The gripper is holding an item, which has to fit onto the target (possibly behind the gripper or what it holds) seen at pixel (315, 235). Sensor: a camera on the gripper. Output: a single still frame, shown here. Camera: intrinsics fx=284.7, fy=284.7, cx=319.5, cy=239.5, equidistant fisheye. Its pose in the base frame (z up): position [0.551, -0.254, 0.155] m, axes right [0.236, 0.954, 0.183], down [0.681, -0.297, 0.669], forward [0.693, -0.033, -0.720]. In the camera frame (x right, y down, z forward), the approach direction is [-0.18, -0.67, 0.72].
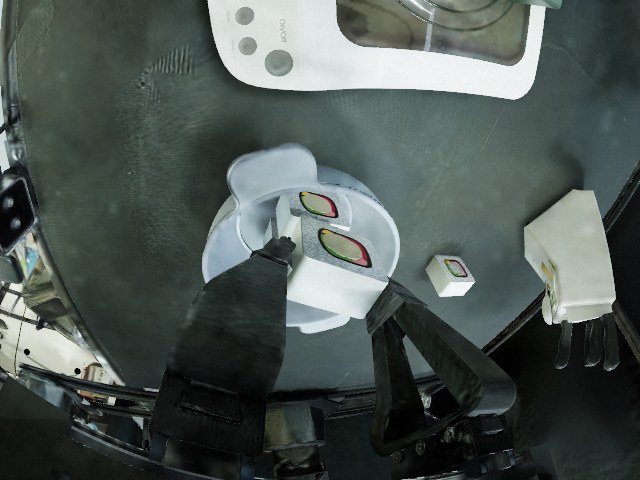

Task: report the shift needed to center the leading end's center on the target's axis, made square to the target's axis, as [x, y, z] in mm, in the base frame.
[-0.1, 0.1, 0.0]
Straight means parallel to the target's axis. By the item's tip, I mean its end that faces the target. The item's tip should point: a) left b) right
a
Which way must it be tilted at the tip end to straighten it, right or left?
left
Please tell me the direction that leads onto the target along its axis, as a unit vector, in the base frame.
[0.00, 0.00, -1.00]
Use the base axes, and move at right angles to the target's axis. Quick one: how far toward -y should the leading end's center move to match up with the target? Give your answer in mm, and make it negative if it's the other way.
-0.1
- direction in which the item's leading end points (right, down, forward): [-0.09, -0.48, 0.87]
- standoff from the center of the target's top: 7.2 mm
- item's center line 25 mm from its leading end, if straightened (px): x=326, y=279
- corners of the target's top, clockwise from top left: x=291, y=215, x=350, y=227, x=335, y=253, x=280, y=244
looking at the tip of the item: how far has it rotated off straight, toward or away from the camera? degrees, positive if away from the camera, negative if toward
+15°
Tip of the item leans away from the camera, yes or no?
Yes
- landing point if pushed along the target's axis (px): x=315, y=236
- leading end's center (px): x=317, y=244
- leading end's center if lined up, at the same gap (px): x=317, y=244
